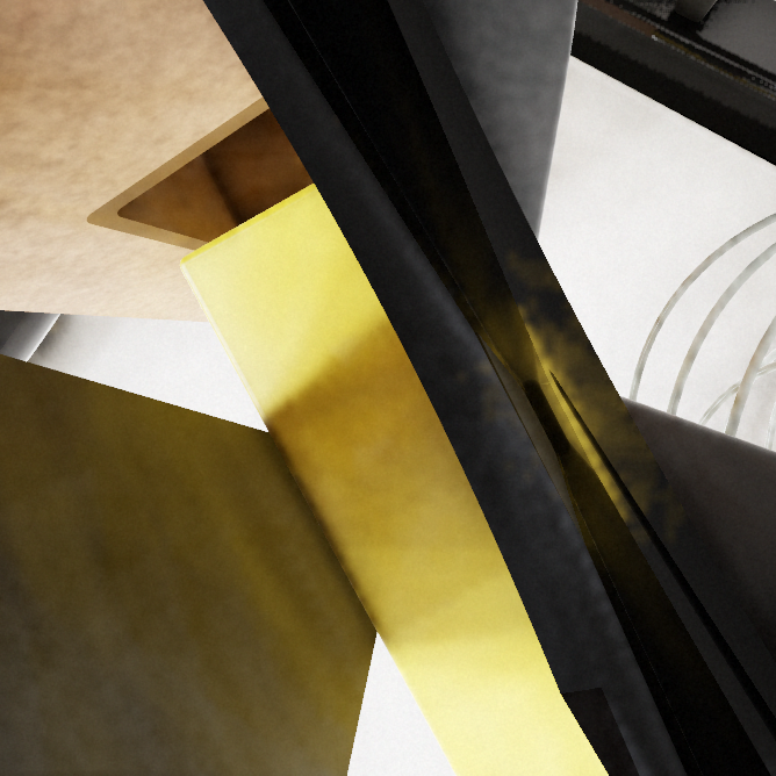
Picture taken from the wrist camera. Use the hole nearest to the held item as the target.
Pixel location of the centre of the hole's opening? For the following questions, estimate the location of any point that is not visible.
(295, 175)
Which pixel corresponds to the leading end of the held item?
(310, 209)
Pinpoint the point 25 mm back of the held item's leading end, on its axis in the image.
(395, 374)
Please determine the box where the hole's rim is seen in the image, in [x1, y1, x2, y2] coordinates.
[111, 44, 428, 255]
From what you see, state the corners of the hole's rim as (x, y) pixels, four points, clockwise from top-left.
(111, 214), (364, 44), (428, 146), (253, 255)
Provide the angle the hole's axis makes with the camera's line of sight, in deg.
65 deg
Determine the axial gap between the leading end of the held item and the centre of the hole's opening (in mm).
3.0 mm
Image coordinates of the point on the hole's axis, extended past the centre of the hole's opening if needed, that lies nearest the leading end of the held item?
(306, 195)
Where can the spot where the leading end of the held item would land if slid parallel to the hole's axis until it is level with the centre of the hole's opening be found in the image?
(300, 189)
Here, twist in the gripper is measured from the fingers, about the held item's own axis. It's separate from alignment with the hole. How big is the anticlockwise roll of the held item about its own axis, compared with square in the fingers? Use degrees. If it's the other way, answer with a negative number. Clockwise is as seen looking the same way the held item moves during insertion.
0
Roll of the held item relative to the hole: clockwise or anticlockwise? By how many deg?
0 deg
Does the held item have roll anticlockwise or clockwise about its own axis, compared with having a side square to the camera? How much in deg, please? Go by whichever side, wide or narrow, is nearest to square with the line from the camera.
Anticlockwise, 15 deg
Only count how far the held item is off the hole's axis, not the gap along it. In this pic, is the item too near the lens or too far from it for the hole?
Too far
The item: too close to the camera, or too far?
Too far
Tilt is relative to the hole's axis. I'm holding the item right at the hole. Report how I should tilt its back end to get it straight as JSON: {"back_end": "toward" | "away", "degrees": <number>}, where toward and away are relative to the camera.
{"back_end": "toward", "degrees": 11}
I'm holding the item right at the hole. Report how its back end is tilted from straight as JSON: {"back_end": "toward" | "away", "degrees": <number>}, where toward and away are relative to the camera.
{"back_end": "away", "degrees": 11}
